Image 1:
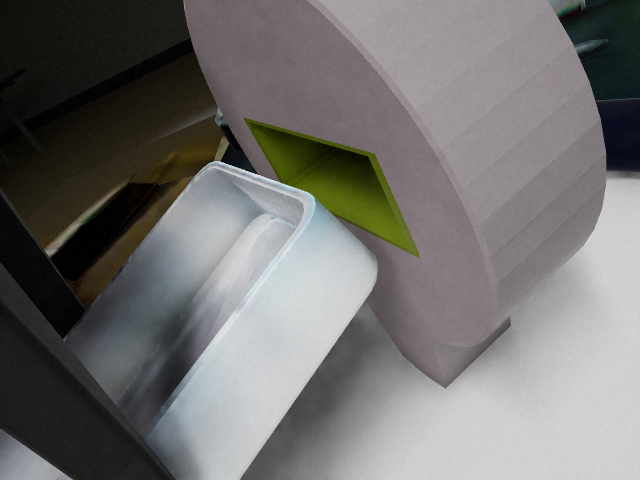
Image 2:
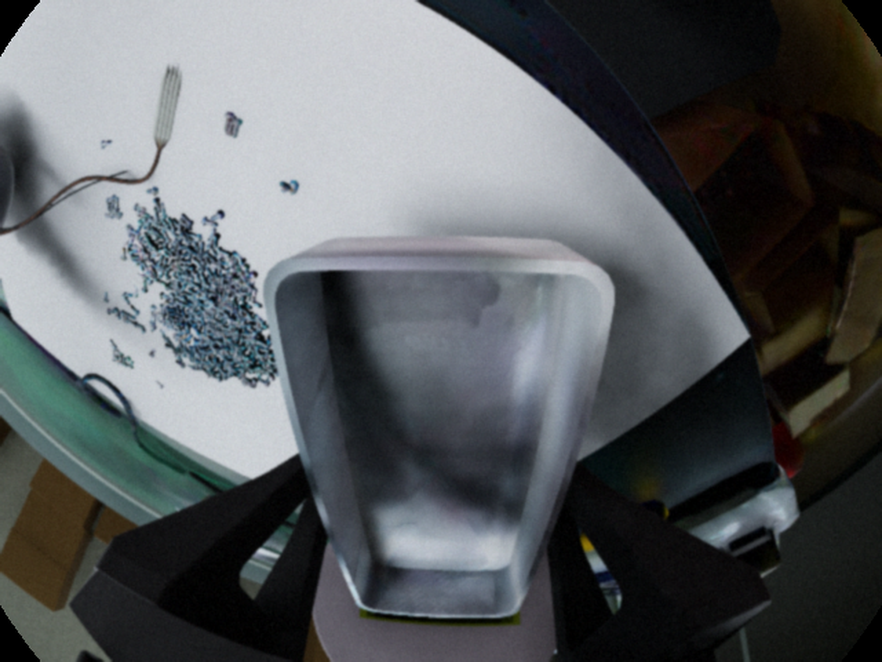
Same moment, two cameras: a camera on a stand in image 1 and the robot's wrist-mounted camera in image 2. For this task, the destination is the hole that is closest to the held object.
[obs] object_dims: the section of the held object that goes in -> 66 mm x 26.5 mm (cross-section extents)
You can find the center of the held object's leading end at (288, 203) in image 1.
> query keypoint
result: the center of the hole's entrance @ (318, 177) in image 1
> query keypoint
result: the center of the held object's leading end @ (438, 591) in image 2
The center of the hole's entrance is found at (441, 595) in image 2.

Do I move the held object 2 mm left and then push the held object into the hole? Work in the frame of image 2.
No. That move goes the wrong way. Tilt the held object's back end 3° right and 16° down in the image, pivoting on its leading end. Shift the held object 2 mm right. Then guide it straight in.
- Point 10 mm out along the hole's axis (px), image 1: (291, 198)
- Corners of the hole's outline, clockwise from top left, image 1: (248, 122), (368, 156), (411, 250), (288, 190)
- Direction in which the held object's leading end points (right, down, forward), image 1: [0.58, -0.80, 0.14]
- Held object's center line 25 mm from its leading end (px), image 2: (438, 565)
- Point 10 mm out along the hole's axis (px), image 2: (443, 592)
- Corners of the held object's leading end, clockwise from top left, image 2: (375, 563), (505, 567), (509, 616), (366, 610)
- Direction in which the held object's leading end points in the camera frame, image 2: [0.00, 0.92, 0.39]
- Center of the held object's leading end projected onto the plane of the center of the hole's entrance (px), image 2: (437, 595)
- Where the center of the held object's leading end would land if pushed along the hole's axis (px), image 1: (321, 178)
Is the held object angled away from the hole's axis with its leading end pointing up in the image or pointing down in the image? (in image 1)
Up
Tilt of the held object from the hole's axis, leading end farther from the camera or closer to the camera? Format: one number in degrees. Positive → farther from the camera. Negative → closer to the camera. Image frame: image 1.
-4
